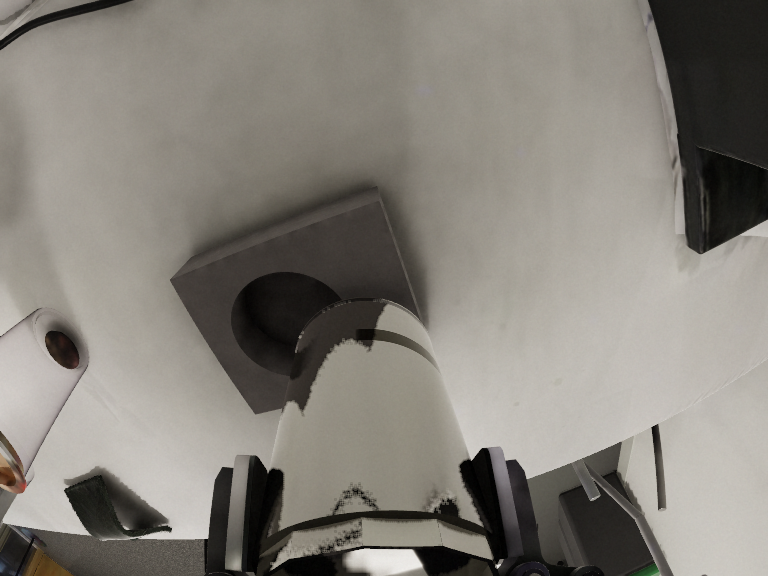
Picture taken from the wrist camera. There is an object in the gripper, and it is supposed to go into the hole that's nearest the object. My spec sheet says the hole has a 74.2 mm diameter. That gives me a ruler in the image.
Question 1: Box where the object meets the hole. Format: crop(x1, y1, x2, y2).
crop(110, 130, 530, 550)
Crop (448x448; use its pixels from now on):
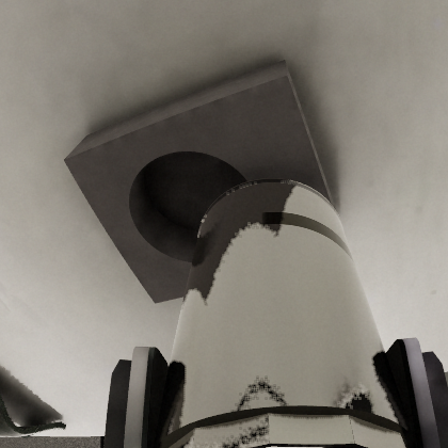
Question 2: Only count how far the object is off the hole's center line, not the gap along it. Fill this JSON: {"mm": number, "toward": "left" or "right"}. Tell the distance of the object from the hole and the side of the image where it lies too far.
{"mm": 44, "toward": "right"}
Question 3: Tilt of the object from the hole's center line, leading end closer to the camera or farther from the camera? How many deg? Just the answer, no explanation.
5° farther
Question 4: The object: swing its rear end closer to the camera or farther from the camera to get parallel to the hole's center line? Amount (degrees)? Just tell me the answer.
5° farther
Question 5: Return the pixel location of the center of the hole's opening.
[192, 211]
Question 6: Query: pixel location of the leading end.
[271, 245]
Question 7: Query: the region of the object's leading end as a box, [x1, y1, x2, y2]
[198, 177, 343, 302]
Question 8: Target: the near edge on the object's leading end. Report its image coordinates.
[283, 178]
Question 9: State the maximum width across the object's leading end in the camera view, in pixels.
146
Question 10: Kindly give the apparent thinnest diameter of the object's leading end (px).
123
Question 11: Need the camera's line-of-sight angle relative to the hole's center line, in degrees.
34
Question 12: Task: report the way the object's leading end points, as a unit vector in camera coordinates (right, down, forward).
[-0.07, -0.37, 0.93]
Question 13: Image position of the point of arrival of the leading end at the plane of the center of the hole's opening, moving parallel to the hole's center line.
[270, 214]
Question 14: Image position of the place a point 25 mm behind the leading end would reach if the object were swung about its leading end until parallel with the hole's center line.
[271, 279]
